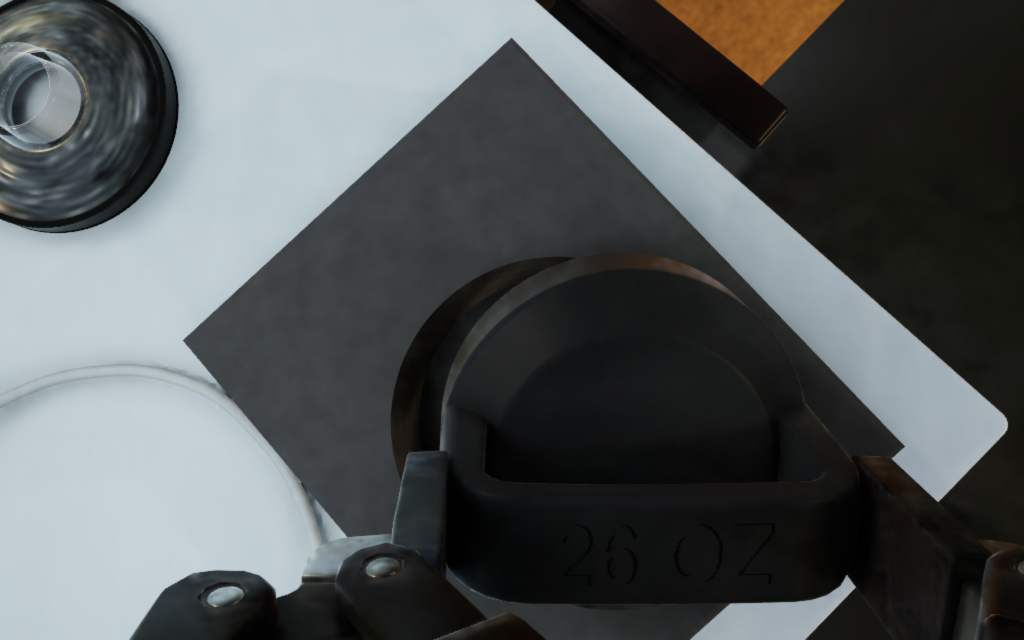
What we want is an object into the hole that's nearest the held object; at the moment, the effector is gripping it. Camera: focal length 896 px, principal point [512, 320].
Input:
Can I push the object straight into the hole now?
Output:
No. Tilt the object's tail end 8° left and 21° toward the top of the picture, pivoting on its leading end. Shift the object 1.4 cm left. Then push it straight in.
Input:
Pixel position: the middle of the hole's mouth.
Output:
[554, 422]
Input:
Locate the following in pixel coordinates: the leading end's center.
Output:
[614, 420]
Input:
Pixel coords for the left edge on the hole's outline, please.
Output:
[390, 421]
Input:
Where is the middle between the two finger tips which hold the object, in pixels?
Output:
[636, 480]
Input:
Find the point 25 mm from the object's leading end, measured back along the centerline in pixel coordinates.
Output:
[633, 470]
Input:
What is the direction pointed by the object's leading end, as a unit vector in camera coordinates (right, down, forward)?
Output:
[-0.04, -0.28, 0.96]
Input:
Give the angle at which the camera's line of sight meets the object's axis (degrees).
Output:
24
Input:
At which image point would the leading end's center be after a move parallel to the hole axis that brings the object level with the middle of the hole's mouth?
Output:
[613, 419]
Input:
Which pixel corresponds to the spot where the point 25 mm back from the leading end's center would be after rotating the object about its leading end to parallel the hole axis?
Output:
[615, 424]
